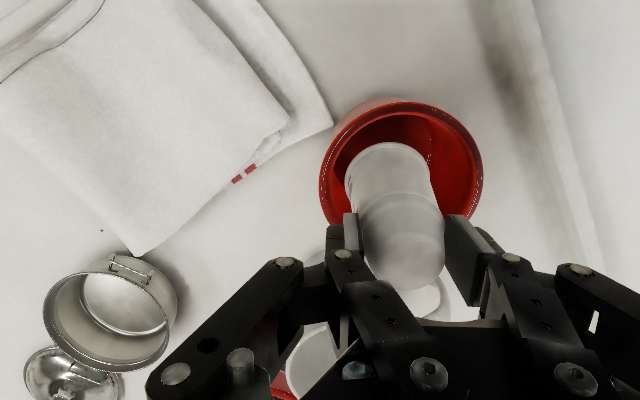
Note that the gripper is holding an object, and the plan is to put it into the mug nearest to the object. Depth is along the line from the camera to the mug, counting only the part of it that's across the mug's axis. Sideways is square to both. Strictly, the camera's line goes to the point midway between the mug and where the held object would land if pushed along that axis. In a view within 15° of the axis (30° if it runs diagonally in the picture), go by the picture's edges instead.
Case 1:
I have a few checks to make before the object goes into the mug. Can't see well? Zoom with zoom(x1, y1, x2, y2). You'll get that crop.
zoom(180, 70, 490, 380)
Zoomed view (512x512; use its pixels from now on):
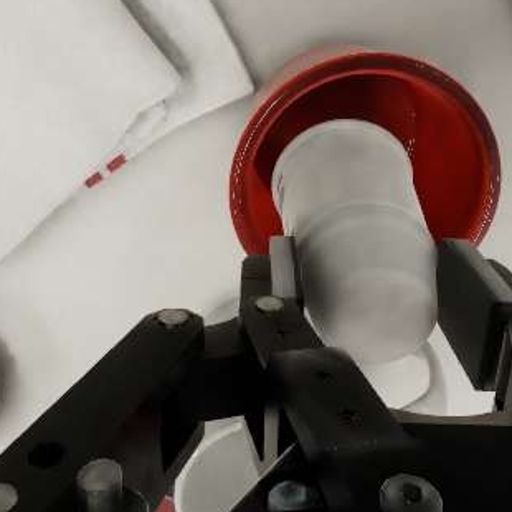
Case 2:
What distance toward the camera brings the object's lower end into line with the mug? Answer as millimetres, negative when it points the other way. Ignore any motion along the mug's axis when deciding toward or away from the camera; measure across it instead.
-8.3
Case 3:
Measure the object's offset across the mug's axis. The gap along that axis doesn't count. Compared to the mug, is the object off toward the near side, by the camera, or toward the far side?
Toward the near side, 8.3 mm.
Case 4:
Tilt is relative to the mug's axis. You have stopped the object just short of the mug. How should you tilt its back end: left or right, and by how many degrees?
Right, 5°
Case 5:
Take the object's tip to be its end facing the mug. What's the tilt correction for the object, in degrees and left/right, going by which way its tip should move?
5° left
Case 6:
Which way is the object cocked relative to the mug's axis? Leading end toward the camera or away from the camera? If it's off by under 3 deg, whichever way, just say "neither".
toward
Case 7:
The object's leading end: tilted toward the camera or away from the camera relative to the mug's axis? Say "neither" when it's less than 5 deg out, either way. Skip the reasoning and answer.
toward
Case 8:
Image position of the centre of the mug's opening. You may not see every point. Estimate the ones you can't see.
(362, 192)
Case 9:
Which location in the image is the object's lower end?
(341, 183)
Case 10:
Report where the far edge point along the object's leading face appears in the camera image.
(368, 234)
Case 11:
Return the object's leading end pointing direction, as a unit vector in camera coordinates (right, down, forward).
[0.03, -0.51, 0.86]
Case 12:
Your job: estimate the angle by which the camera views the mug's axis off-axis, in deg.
22 deg
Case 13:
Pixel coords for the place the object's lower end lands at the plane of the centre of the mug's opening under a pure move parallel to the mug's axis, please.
(339, 178)
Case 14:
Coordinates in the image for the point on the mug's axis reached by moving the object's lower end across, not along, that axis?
(365, 197)
